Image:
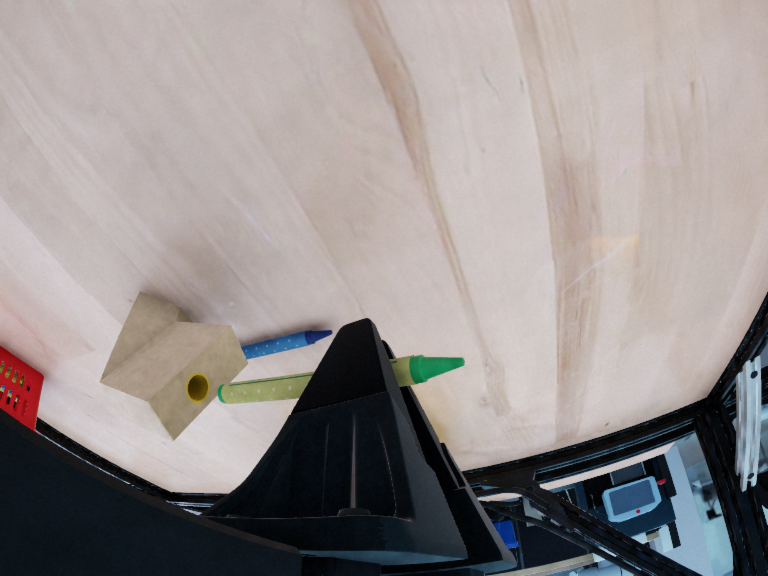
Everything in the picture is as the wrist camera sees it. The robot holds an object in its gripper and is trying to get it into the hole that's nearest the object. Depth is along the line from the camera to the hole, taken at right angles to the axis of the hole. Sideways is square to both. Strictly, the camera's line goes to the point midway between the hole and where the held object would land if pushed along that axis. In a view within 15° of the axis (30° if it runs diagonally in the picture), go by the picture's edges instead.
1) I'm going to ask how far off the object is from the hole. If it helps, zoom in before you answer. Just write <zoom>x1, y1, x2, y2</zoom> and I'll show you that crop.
<zoom>160, 340, 290, 470</zoom>
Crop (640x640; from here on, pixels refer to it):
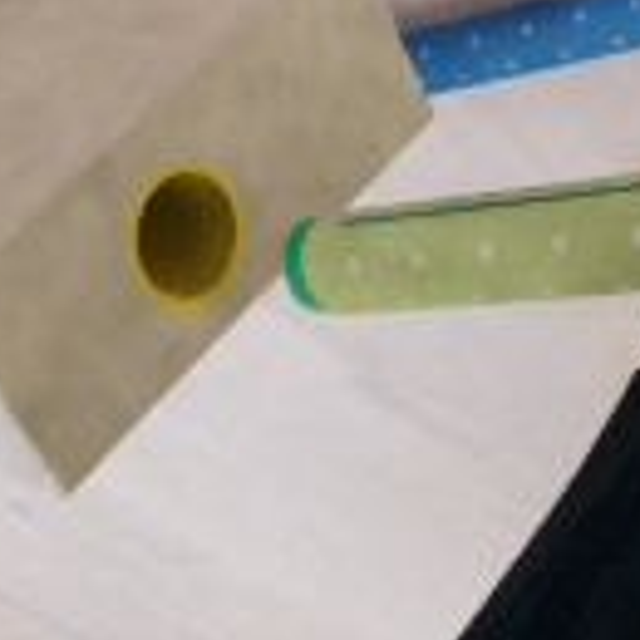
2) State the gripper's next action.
Swing the object's tail end 11° down in the image and 4° away from the camera, pivoting on its leading end. Then push it straight in.
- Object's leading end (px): [317, 265]
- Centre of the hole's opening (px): [187, 236]
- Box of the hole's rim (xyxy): [136, 171, 236, 300]
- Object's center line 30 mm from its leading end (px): [599, 236]
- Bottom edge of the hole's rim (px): [175, 299]
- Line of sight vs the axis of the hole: 39°
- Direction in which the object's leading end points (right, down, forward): [-0.88, 0.23, 0.41]
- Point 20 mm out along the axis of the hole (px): [347, 273]
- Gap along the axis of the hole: 16.5 mm
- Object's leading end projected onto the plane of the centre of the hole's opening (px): [187, 234]
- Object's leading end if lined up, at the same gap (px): [317, 267]
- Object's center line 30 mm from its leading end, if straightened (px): [612, 327]
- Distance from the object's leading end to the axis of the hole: 0.1 mm
